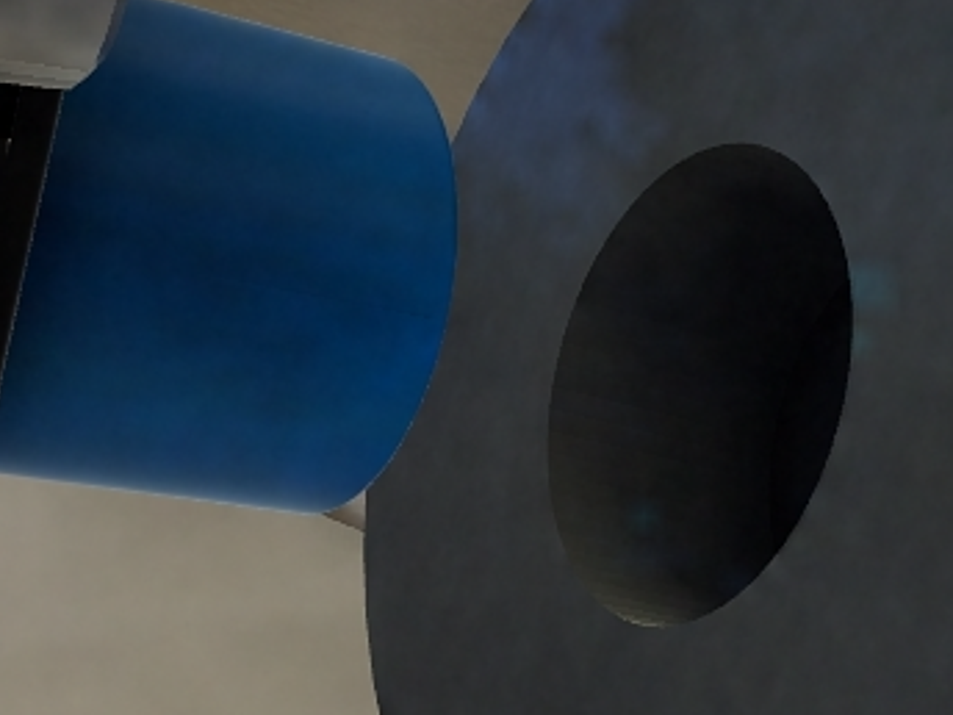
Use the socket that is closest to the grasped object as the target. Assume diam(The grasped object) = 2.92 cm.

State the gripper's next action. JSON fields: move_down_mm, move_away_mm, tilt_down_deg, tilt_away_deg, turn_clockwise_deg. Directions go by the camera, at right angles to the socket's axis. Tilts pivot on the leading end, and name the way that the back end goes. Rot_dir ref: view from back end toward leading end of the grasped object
{"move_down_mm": 0.3, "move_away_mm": 1.5, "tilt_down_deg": -4, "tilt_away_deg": -2, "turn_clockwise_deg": 0}
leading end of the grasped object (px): [344, 286]
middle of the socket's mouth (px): [689, 382]
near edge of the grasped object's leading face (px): [452, 315]
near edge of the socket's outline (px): [839, 422]
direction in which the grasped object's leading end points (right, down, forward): [0.77, 0.12, 0.63]
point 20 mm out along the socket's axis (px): [449, 319]
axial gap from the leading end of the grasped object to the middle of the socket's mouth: 28.8 mm
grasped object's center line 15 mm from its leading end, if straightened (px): [122, 227]
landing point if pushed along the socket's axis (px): [702, 382]
